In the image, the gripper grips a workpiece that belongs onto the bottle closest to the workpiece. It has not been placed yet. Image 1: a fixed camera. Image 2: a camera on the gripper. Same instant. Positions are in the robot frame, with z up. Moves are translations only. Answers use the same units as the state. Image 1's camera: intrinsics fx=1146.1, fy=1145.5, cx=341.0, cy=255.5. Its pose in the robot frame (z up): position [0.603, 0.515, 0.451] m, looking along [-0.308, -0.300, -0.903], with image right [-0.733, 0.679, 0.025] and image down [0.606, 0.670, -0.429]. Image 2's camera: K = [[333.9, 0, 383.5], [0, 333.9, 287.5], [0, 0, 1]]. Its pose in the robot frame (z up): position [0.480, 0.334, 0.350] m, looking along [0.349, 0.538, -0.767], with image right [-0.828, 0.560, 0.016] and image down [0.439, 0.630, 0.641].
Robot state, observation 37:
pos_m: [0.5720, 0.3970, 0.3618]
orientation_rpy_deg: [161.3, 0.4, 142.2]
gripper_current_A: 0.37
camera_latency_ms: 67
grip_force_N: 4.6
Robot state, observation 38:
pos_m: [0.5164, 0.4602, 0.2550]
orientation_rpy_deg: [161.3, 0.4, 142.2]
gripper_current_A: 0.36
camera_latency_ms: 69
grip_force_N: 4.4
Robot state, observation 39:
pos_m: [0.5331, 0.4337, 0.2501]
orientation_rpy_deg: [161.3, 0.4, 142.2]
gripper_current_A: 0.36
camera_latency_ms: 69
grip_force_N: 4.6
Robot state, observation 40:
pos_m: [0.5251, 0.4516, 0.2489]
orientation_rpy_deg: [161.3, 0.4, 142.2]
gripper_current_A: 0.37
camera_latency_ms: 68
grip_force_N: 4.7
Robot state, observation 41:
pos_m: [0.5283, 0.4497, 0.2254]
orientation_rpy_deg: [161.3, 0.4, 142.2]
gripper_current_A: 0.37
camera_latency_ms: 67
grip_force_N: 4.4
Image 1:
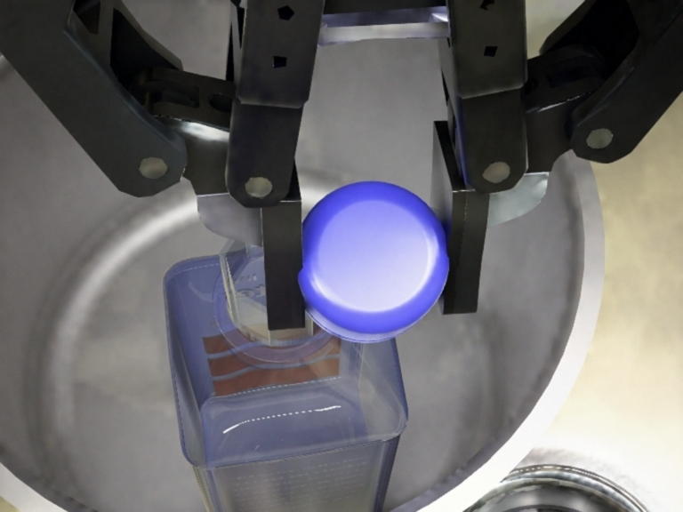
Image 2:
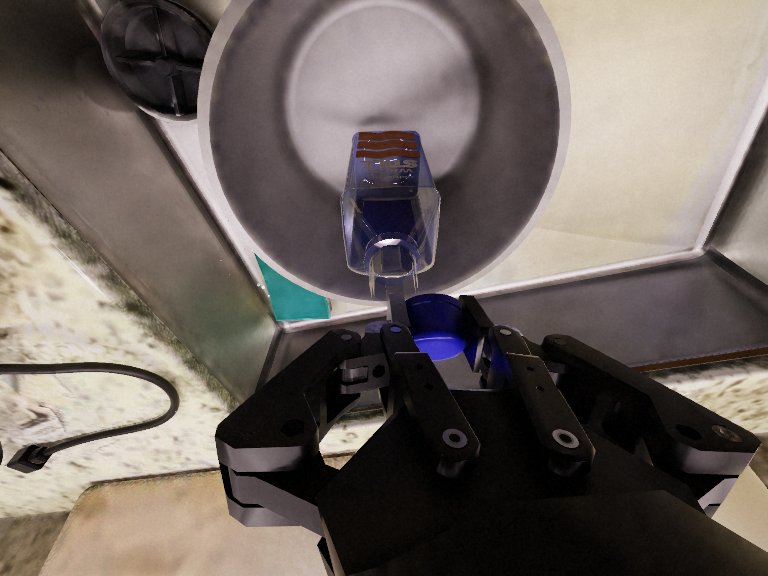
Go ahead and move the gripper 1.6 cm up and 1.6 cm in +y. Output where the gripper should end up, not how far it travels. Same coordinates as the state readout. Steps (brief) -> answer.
Now at [0.5283, 0.4497, 0.2254]
Move by [0.0000, 0.0160, 0.0160]
x: 0.5283 + 0.0000 = 0.5283
y: 0.4497 + 0.0160 = 0.4657
z: 0.2254 + 0.0160 = 0.2414
Final answer: [0.5283, 0.4657, 0.2414]
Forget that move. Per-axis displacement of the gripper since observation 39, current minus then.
[-0.0048, 0.0160, -0.0247]
